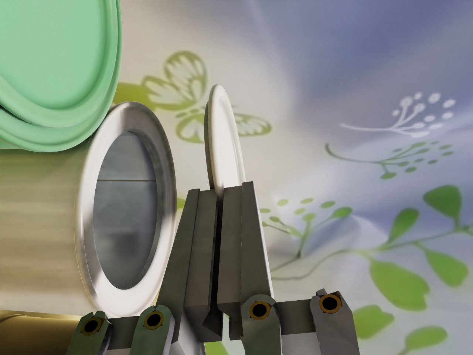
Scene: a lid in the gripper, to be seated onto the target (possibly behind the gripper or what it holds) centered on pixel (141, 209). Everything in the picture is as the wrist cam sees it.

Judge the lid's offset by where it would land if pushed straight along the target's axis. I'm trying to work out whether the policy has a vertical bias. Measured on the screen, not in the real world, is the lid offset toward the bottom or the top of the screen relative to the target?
Top
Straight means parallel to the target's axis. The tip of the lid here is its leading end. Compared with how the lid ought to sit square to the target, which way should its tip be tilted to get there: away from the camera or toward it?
Away from the camera
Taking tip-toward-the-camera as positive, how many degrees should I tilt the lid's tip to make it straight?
-3 degrees
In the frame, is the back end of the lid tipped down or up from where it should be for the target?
up
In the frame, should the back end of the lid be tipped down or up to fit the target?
down
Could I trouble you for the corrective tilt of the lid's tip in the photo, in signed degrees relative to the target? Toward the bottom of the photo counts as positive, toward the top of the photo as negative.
-8°
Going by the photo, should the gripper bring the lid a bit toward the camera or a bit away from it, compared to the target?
A bit toward the camera, 17.3 mm.
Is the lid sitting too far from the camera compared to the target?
Yes
